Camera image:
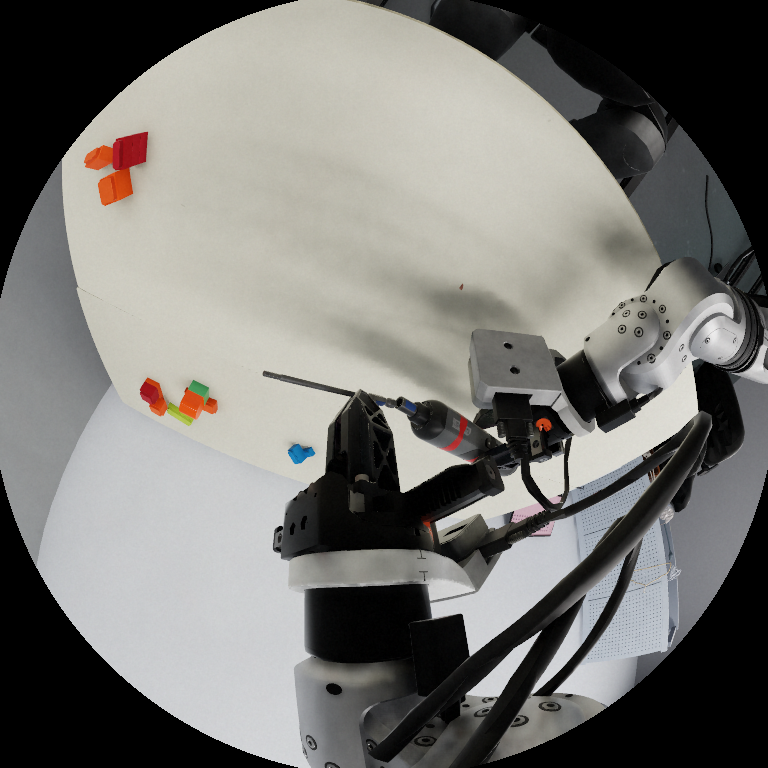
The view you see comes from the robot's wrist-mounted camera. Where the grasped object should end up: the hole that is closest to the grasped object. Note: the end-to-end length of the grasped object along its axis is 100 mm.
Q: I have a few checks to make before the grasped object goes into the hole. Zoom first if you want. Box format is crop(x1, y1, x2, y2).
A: crop(340, 350, 440, 450)
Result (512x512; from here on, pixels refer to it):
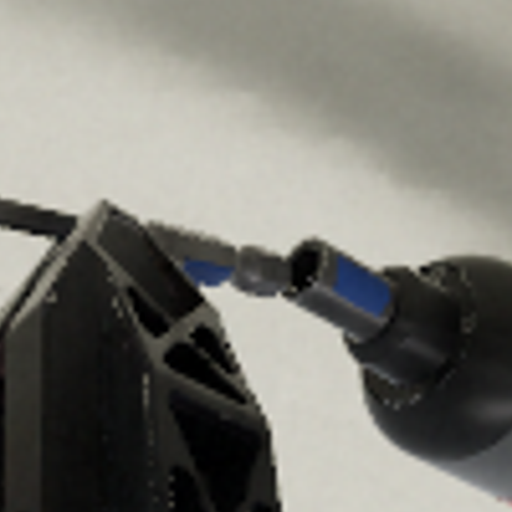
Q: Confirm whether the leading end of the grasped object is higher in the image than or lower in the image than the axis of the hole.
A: Lower
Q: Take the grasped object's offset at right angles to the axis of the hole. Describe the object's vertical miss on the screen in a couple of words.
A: Too far down
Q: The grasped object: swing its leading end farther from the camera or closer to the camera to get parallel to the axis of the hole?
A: Closer
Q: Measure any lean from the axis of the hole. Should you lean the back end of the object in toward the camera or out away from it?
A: away
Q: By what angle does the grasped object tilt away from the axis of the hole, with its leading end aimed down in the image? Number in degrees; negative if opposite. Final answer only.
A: -11
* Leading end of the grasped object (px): (276, 275)
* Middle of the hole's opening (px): (301, 267)
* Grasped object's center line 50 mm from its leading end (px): (3, 213)
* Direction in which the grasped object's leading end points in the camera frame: [0.66, 0.20, 0.72]
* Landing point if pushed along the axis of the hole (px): (293, 285)
